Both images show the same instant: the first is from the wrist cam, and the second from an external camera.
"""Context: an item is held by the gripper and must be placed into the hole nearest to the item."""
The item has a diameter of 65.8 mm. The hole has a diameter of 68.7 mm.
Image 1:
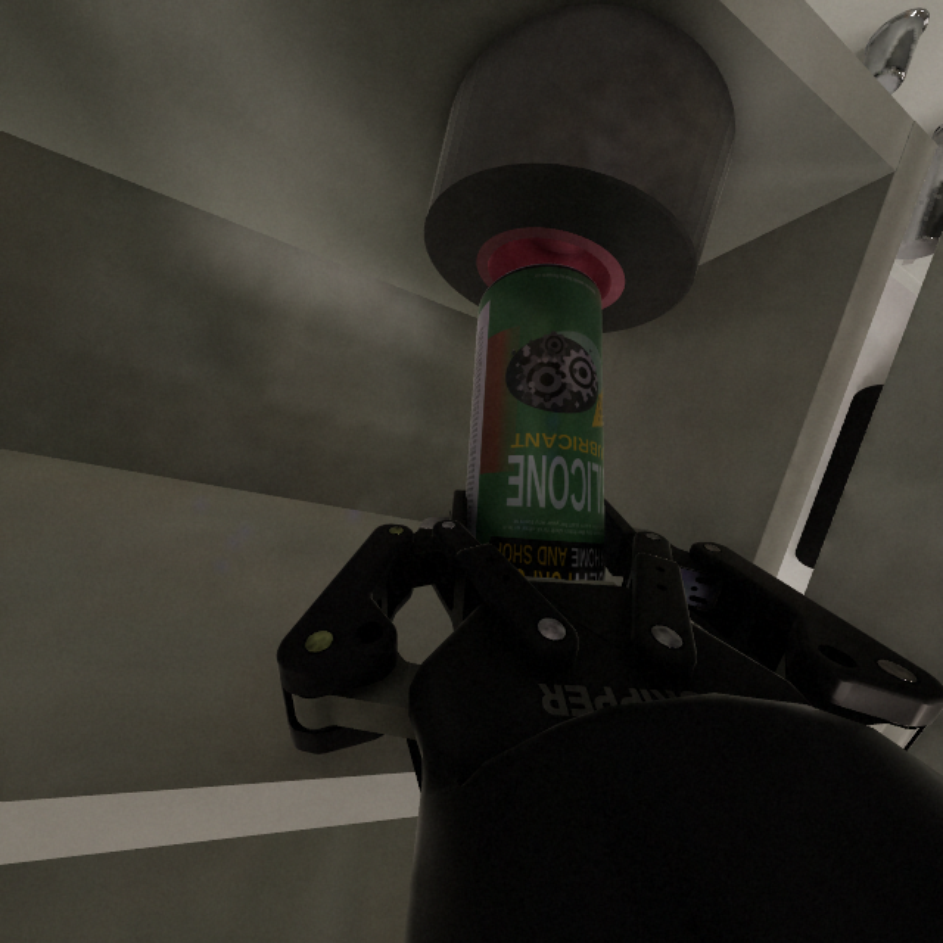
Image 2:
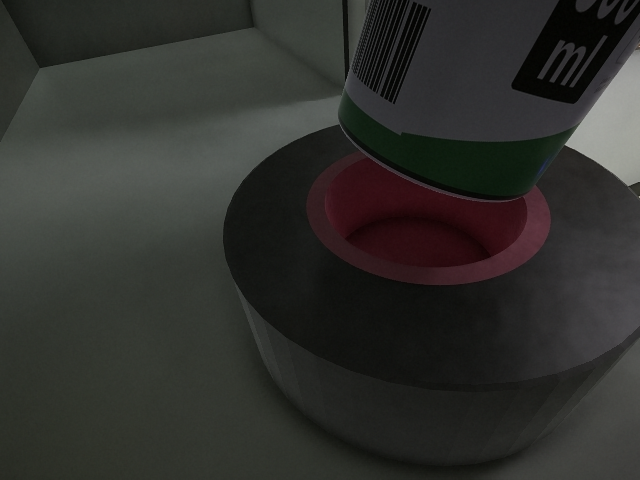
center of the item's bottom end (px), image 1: [537, 309]
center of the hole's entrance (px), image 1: [546, 280]
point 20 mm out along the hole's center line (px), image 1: [537, 316]
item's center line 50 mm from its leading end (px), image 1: [535, 393]
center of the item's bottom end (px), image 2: [430, 146]
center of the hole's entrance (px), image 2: [420, 197]
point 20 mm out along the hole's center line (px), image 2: [426, 146]
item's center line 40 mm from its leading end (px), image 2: [497, 9]
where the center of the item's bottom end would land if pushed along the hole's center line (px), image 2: [424, 191]
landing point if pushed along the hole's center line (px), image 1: [546, 276]
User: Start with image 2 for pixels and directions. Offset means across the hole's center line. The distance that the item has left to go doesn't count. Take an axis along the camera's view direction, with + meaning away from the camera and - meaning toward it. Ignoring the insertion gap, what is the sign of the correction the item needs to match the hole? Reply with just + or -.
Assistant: -
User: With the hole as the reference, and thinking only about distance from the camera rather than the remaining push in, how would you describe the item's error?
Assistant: Further from the camera than the target
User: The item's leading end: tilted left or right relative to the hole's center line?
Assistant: left
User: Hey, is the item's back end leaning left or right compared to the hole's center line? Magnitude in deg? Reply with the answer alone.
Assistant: right, 17.9°
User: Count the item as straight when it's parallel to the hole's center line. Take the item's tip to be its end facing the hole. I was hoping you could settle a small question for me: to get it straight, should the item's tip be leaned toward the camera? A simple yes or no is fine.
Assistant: No
